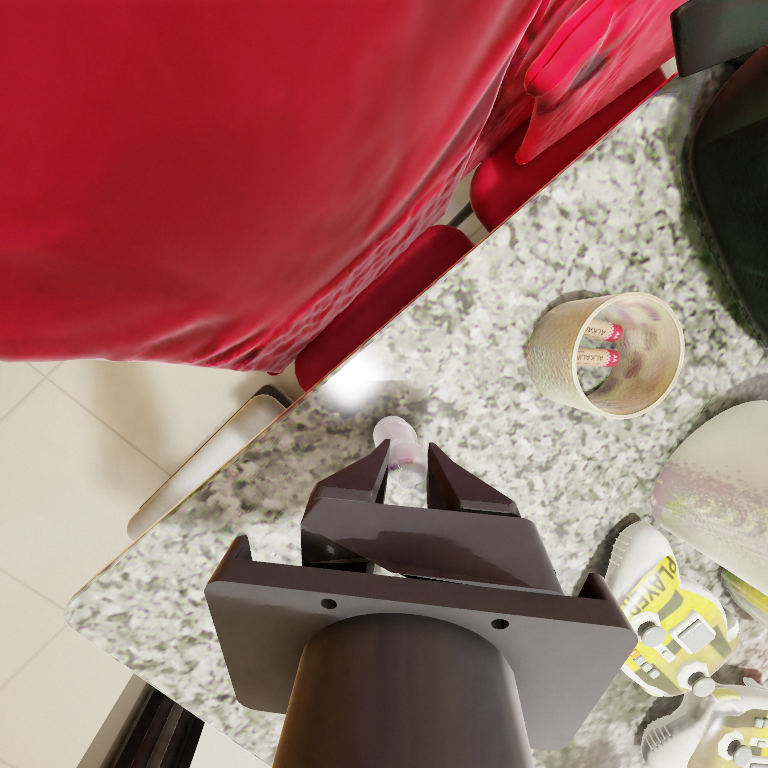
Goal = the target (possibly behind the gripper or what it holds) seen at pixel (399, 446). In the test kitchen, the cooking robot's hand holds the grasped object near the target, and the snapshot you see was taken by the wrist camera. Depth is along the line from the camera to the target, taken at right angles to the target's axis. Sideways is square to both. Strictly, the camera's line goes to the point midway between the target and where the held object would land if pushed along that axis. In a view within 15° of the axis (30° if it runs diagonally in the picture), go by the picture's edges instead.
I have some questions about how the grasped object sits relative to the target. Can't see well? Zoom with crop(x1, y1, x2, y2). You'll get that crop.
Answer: crop(350, 400, 450, 500)
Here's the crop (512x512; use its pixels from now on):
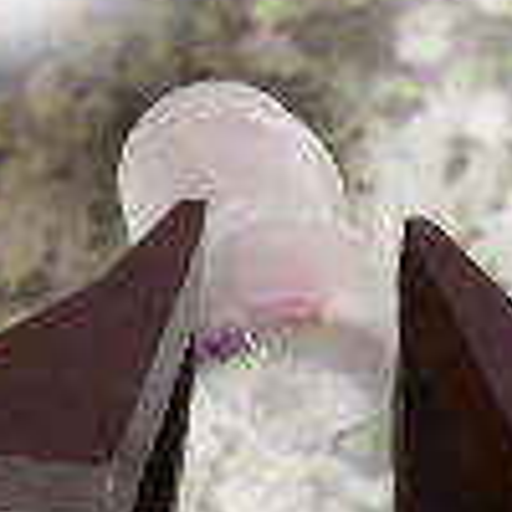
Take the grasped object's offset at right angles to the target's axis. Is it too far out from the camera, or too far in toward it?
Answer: Too far in toward the camera, 4.6 mm.
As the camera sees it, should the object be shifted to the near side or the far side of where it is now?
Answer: the far side
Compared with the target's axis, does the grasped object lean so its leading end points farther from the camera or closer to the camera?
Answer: closer
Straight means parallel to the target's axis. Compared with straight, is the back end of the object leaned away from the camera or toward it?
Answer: Away from the camera
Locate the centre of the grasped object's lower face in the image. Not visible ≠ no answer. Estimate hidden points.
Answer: (297, 280)
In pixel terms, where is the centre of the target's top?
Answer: (251, 239)
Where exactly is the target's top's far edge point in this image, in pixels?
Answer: (283, 293)
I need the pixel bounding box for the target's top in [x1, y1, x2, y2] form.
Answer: [187, 176, 315, 302]
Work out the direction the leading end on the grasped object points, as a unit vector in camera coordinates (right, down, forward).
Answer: [0.08, -0.60, 0.80]
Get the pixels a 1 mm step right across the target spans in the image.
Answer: 7.7
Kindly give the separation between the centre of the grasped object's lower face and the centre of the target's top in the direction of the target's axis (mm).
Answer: 28.0 mm
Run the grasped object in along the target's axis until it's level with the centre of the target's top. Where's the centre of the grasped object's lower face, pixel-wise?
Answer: (249, 202)
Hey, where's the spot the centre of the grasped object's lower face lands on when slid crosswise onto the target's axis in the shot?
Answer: (299, 324)
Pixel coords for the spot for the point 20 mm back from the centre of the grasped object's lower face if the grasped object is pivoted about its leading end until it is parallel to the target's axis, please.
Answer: (341, 353)
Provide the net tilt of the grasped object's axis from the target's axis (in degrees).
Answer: 31.3°
